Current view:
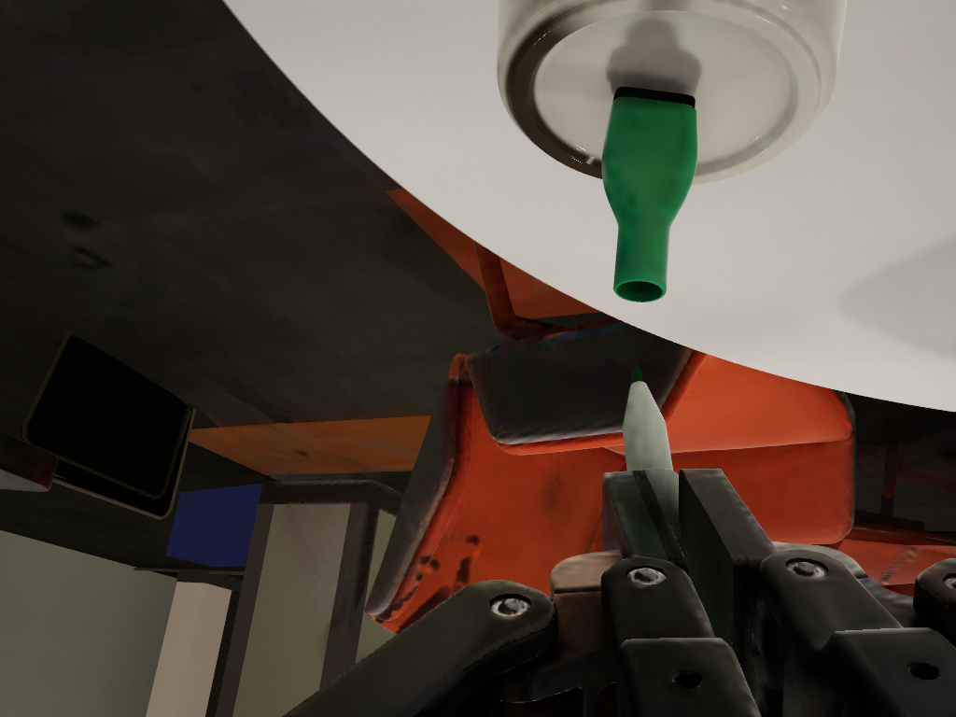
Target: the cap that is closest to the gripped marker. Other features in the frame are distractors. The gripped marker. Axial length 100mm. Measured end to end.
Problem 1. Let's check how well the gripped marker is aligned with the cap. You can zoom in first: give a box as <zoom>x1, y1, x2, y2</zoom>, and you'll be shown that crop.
<zoom>490, 250, 750, 510</zoom>
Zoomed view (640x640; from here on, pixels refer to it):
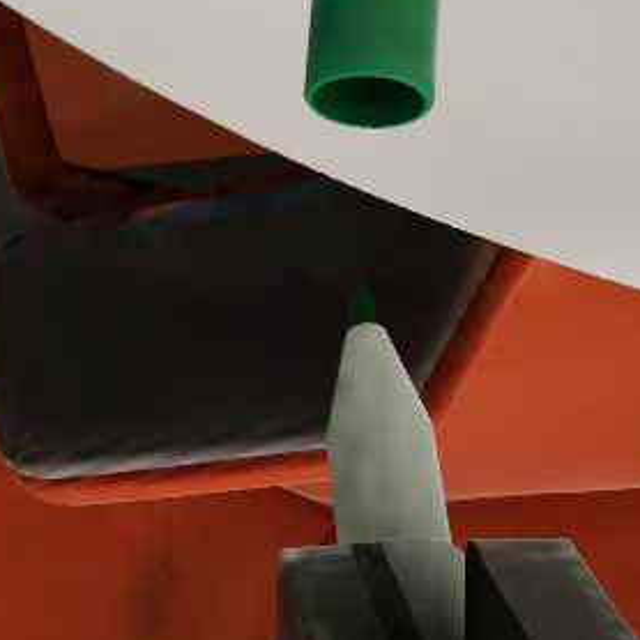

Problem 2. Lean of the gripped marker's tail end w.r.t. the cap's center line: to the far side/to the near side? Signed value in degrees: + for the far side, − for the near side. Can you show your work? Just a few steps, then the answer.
If it were straight, the gripped marker would be seen about 68° from end-on
It's seen about 62° from end-on
Its tail end leans 68 - 62 = 6° to the near side, so its leading end points to the far side
Answer: -6

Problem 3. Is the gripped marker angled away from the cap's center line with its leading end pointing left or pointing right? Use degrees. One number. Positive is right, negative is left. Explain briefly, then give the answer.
Leading end at (357, 276)
20 mm back along its center line: (388, 504)
If it were straight, that would be at (340, 513)
The difference has a component of 47.0 px right
At about 13.14 px/mm, that's 47.0 / 13.14 = 3.6 mm
Its tail end leans asin(3.6 / 20) = 10° that way, so its leading end points left
Answer: -10
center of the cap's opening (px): (368, 101)
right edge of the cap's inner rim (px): (425, 105)
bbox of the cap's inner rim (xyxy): [312, 76, 425, 126]

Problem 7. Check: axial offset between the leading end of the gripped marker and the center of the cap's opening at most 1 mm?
no
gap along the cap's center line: 16.0 mm
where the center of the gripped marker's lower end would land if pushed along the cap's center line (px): (370, 99)
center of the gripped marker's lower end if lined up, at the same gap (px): (355, 278)
